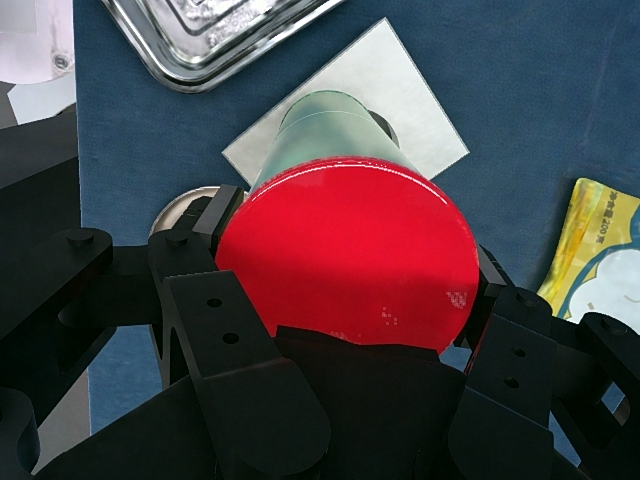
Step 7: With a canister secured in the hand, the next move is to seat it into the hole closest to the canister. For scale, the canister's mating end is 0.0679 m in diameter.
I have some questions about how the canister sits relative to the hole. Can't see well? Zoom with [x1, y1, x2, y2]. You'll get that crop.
[180, 0, 530, 350]
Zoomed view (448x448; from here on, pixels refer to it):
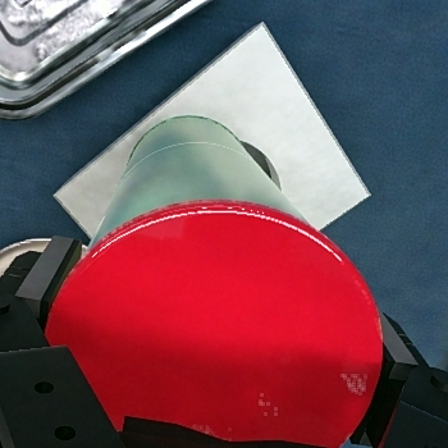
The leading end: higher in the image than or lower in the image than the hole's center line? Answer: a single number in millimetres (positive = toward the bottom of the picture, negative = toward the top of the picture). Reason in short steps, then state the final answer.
Leading end at [188, 181], hole at [221, 200]
Gap along the axis ≈ 15.8 mm
Pushed straight in, it lands at [187, 176]
Its miss has a component of 24.1 px toward the top of the picture
Scale that way ≈ 1.75 px/mm
Offset = 24.1 / 1.75 = 13.8 mm
Answer: -13.8
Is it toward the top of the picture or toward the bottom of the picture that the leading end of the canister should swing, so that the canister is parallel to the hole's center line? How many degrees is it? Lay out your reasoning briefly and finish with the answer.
Leading end at [188, 181]
50 mm back along its center line: [191, 202]
If it were straight, that would be at [191, 202]
The difference has a component of 0.1 px toward the bottom of the picture
At about 2.18 px/mm, that's 0.1 / 2.18 = 0.0 mm
Its tail end leans asin(0.0 / 50) = 0° that way
Answer: 0 degrees
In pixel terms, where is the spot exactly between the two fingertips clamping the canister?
[204, 296]
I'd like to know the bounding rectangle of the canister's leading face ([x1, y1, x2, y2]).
[125, 114, 251, 242]
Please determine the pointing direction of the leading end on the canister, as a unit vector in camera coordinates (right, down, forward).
[-0.01, -0.41, 0.91]
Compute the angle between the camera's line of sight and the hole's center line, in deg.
14 degrees
